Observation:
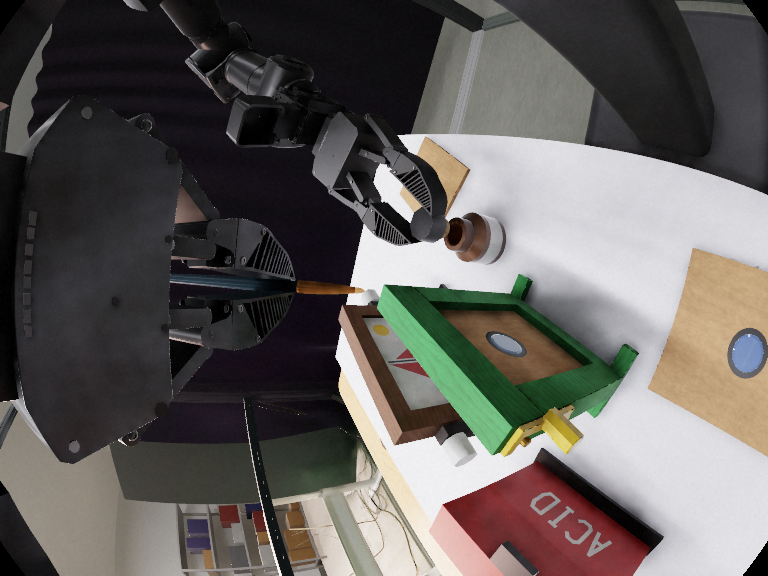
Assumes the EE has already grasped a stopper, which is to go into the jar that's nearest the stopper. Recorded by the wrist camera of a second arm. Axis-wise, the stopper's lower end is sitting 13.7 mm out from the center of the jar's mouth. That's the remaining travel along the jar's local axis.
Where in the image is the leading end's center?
(442, 228)
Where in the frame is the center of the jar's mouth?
(454, 233)
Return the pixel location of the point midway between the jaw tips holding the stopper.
(429, 229)
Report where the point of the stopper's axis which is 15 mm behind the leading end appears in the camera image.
(431, 225)
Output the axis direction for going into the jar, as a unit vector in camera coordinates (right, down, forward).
[0.88, 0.06, 0.47]
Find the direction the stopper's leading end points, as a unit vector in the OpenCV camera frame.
[0.81, 0.05, 0.58]
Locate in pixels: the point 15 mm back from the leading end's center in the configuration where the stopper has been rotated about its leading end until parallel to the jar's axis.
(430, 226)
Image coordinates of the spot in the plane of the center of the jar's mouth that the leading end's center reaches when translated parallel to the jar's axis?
(453, 230)
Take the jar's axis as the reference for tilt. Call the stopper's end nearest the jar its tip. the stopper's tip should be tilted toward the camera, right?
yes
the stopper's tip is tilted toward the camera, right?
no
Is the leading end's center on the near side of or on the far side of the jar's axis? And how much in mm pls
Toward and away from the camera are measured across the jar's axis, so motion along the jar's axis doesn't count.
1.9 mm to the far side
